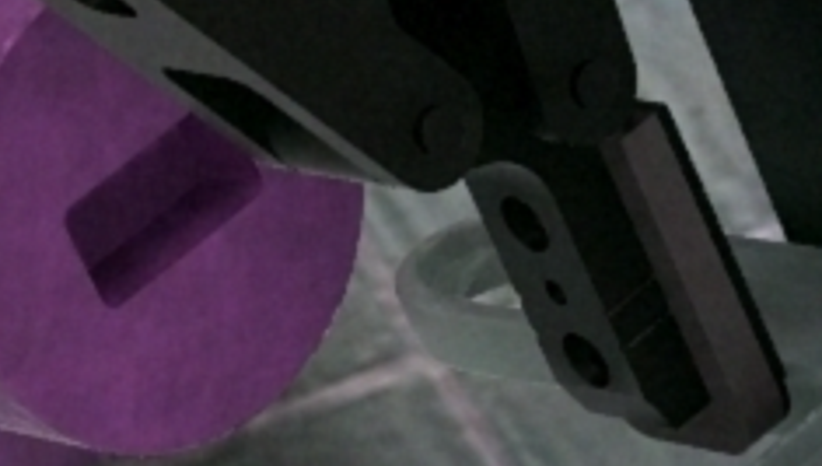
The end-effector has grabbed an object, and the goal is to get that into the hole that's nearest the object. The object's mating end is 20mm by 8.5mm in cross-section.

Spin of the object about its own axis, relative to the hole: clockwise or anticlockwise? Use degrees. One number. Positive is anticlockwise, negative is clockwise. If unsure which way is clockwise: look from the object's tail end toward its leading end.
-1

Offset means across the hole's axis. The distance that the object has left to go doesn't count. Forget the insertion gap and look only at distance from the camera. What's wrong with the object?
Too far from the camera.

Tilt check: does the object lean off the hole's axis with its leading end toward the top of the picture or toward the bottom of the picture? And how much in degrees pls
0 deg

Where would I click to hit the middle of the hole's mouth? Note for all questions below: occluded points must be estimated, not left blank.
[164, 202]

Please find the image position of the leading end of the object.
[430, 272]

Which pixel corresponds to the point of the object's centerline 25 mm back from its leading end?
[579, 300]

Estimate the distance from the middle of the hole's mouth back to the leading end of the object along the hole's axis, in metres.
0.0346

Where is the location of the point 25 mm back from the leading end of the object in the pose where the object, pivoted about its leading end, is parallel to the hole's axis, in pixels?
[579, 298]

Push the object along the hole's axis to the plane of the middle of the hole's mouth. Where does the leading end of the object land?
[235, 237]
